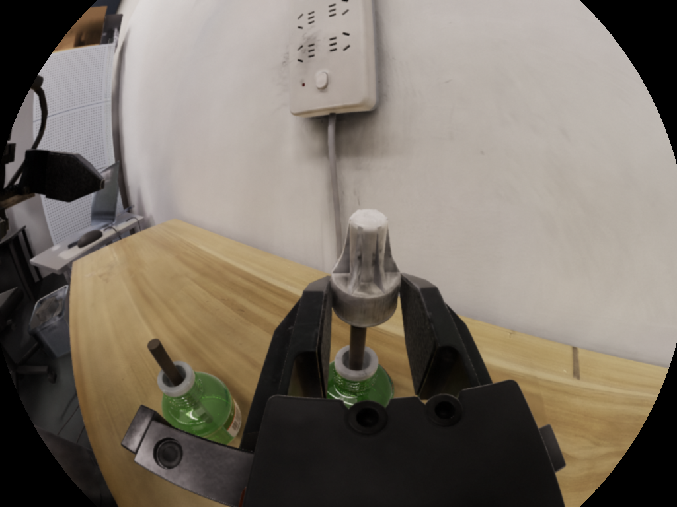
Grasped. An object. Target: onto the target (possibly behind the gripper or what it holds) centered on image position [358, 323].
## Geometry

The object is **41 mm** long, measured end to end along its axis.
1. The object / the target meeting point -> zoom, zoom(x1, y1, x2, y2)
zoom(300, 200, 440, 340)
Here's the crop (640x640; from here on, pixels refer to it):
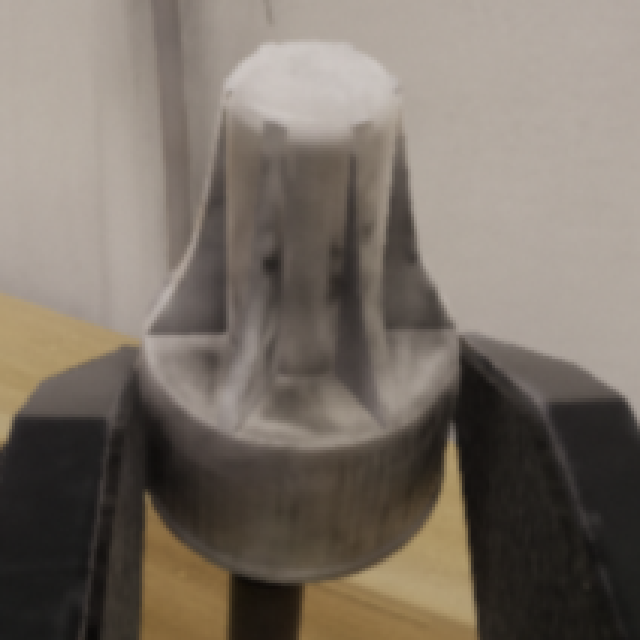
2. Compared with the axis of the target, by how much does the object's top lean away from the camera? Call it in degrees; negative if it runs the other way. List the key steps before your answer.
If it were straight, the object would be seen about 53° from end-on
It's seen about 39° from end-on
Its top leans 53 - 39 = 14° nearer to the camera, so its bottom points further from the camera
=> -14
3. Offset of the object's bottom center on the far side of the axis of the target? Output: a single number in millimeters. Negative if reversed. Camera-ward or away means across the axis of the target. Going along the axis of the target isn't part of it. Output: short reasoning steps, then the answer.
Bottom at (293, 458), target at (268, 563)
Gap along the axis ≈ 6.4 mm
Pushed straight on, it lands at (289, 510)
Its miss has a component of 54.0 px further from the camera
Scale that way ≈ 7.01 px/mm
Offset = 54.0 / 7.01 = 7.7 mm
=> 7.7
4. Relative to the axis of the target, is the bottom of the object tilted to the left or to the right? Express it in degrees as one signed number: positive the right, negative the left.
1
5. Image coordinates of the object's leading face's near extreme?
(284, 584)
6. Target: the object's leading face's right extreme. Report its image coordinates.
(442, 465)
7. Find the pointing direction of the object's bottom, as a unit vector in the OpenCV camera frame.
[0.04, 0.77, 0.64]
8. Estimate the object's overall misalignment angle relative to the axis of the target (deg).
14
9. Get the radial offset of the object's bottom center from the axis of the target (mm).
7.9
